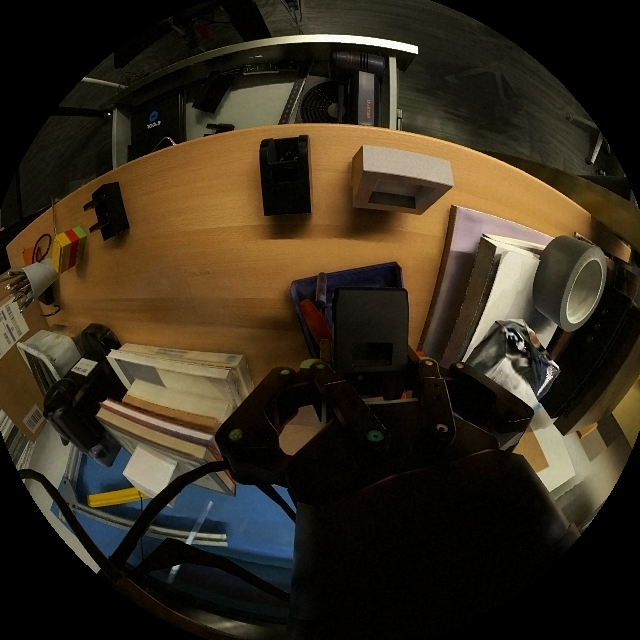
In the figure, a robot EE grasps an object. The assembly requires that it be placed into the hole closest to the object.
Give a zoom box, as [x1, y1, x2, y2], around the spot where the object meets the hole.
[130, 0, 490, 360]
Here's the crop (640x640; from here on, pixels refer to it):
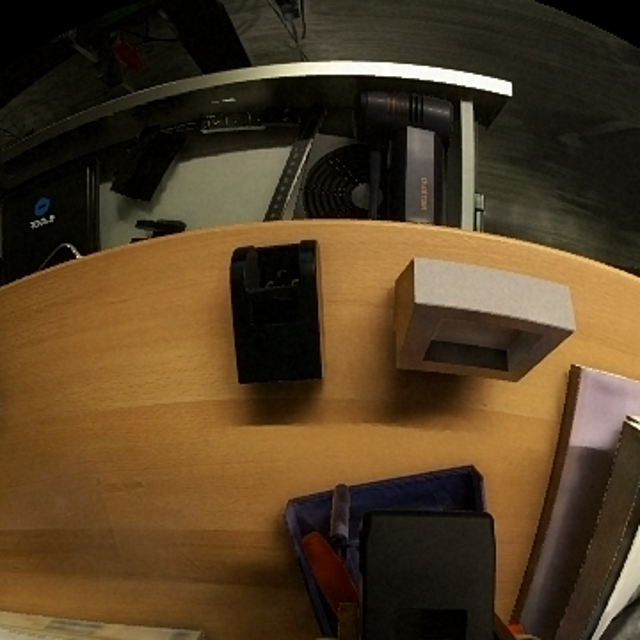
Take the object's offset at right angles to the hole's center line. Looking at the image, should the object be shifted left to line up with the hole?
No
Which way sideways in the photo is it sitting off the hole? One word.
left
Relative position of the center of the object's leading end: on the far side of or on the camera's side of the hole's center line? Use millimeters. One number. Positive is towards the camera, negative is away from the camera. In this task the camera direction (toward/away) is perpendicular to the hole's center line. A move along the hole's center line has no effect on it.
25
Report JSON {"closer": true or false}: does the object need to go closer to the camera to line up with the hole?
{"closer": false}
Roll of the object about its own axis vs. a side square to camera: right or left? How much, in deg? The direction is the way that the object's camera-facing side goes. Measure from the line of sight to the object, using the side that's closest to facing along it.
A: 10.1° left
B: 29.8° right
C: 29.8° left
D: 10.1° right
D
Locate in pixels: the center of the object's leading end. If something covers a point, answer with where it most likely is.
(419, 515)
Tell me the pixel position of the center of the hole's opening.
(479, 347)
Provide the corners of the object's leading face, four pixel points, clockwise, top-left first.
(364, 508), (494, 511), (460, 520), (360, 518)
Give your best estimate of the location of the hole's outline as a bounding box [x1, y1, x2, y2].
[422, 317, 544, 371]
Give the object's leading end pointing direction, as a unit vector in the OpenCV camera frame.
[0.00, -1.00, -0.04]
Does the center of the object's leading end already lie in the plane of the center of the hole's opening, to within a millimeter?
No
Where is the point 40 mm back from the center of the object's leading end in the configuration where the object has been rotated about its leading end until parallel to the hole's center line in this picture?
(414, 619)
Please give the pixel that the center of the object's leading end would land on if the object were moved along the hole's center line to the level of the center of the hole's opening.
(421, 320)
